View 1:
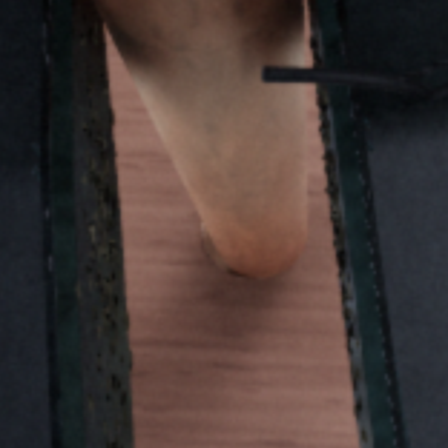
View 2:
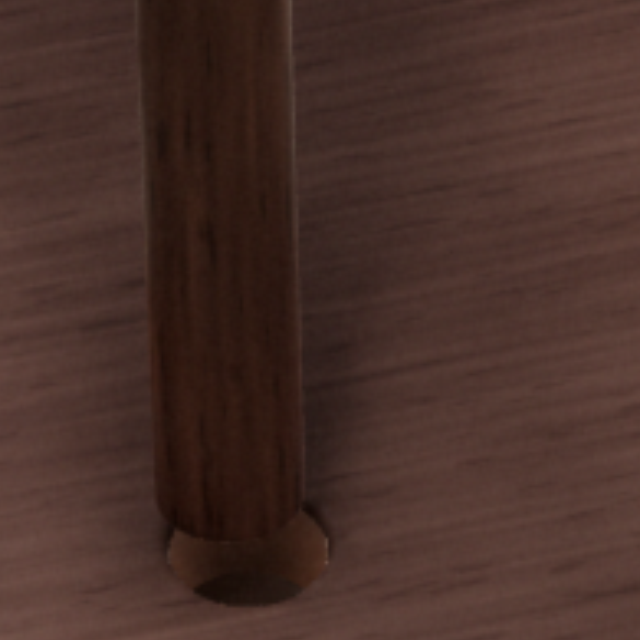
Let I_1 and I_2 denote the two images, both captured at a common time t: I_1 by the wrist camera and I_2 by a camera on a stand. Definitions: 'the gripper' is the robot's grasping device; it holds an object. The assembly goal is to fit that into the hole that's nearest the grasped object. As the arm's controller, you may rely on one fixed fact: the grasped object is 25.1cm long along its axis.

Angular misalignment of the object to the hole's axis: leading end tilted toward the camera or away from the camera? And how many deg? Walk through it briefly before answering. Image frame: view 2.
Leading end at [230, 501]
30 mm back along its center line: [218, 188]
If it were straight, that would be at [228, 232]
The difference has a component of 49.1 px away from the camera
At about 9.19 px/mm, that's 49.1 / 9.19 = 5.3 mm
Its top leans asin(5.3 / 30) = 10° that way, so its leading end points toward the camera
=> toward, 10°
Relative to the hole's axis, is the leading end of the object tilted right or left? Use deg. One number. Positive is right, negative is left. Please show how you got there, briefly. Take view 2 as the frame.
Leading end at [230, 501]
30 mm back along its center line: [218, 188]
If it were straight, that would be at [228, 232]
The difference has a component of 9.1 px left
At about 12.9 px/mm, that's 9.1 / 12.9 = 0.7 mm
Its top leans asin(0.7 / 30) = 1° that way, so its leading end points right
=> 1
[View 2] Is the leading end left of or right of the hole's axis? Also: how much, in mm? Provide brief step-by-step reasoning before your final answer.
Leading end at [230, 501], hole at [248, 544]
Gap along the axis ≈ 3.9 mm
Pushed straight in, it lands at [230, 535]
Its miss has a component of 17.8 px left
Scale that way ≈ 12.55 px/mm
Offset = 17.8 / 12.55 = 1.4 mm
=> left, 1.4 mm
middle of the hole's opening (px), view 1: [251, 227]
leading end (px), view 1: [260, 228]
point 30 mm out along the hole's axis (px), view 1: [252, 153]
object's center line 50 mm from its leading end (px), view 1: [248, 179]
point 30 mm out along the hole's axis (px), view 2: [246, 277]
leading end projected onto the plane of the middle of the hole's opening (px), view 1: [260, 237]
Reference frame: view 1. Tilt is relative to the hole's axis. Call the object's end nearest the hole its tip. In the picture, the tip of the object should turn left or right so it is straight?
left
